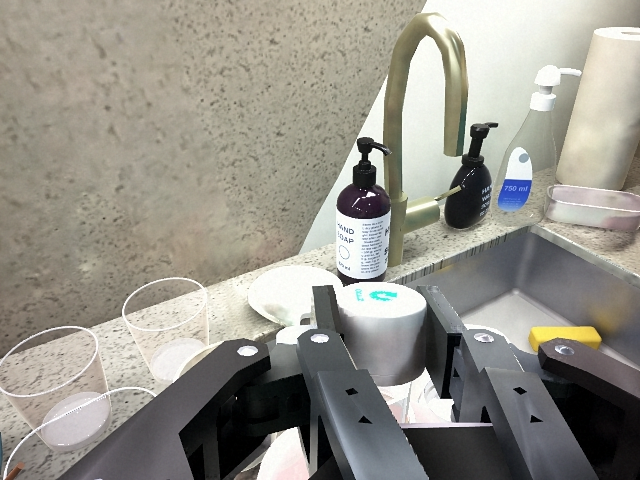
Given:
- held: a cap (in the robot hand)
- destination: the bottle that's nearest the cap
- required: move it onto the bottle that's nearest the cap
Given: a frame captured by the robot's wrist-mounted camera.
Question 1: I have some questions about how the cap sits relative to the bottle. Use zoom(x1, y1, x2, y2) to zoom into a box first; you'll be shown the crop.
zoom(270, 270, 460, 460)
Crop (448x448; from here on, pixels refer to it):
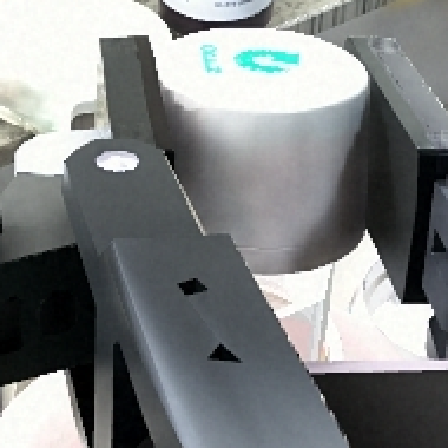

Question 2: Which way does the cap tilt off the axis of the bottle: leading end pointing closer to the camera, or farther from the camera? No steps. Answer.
closer

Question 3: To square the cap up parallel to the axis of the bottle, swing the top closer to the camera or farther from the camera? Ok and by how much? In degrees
closer, 17 degrees
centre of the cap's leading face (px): (251, 213)
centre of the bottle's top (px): (246, 250)
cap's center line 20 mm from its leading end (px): (259, 85)
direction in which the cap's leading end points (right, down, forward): [-0.03, 0.96, 0.27]
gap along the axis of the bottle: 8.5 mm
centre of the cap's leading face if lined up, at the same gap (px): (248, 210)
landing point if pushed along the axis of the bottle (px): (248, 253)
